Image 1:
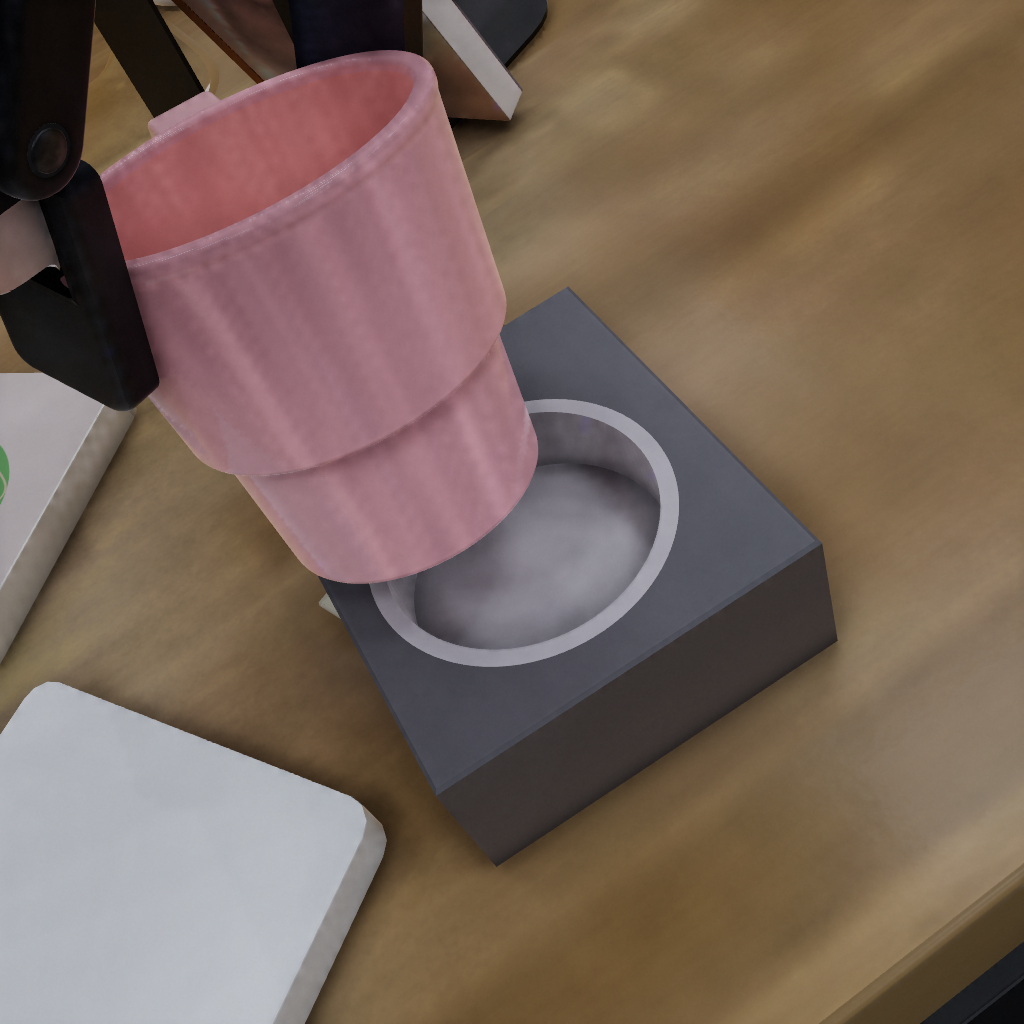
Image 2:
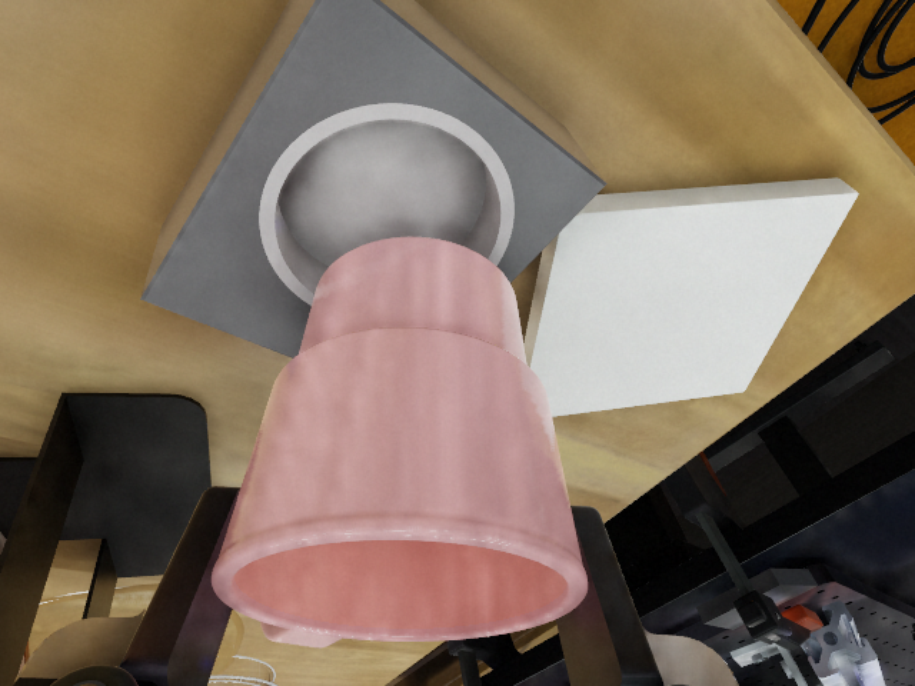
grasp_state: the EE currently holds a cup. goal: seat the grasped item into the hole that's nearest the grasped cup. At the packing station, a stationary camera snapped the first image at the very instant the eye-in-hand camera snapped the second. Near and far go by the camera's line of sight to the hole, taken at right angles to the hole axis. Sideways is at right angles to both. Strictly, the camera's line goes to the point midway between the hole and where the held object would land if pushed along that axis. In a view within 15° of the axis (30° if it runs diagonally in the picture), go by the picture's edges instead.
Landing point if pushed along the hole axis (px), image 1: (436, 526)
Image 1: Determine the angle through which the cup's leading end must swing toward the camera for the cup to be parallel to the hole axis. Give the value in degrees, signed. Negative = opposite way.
-13
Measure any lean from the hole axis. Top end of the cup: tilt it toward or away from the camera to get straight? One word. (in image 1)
toward
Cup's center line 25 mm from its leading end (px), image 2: (412, 398)
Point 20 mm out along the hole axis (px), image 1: (483, 453)
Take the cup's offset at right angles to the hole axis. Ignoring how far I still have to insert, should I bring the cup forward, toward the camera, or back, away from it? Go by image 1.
I should bring it forward.
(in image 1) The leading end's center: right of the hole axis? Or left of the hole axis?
Left
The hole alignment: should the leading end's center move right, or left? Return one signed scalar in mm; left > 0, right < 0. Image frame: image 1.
-13
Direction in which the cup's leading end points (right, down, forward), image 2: [-0.01, -0.79, 0.61]
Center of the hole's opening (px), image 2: (391, 229)
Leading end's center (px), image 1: (415, 490)
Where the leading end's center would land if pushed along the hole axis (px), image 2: (410, 280)
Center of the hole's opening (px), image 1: (517, 522)
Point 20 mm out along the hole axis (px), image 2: (402, 281)
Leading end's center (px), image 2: (416, 308)
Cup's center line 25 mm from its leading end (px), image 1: (354, 378)
